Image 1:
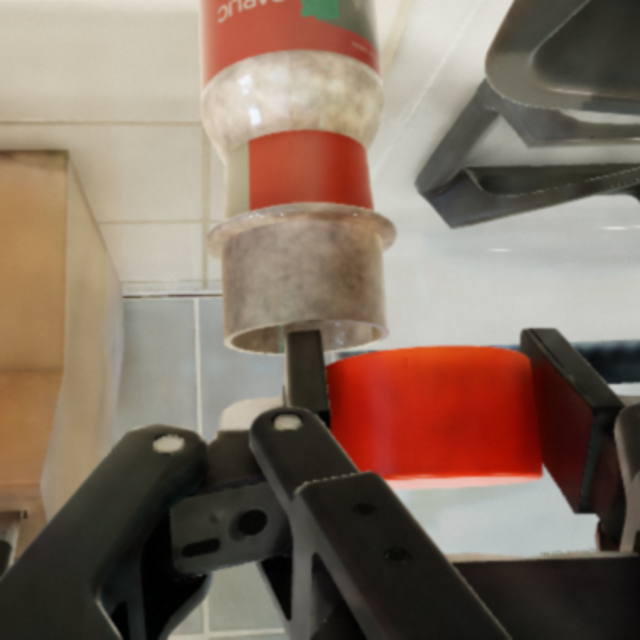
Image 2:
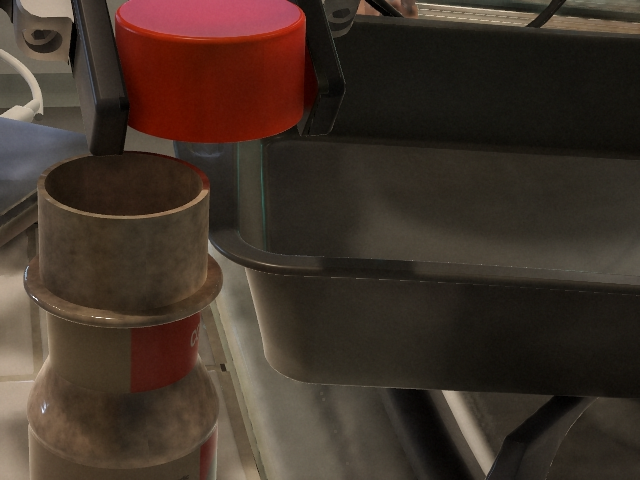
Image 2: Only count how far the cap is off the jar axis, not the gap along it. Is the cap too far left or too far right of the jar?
right

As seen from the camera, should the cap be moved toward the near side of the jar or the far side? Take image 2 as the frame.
near

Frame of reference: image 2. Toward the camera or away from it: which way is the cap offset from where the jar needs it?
Away
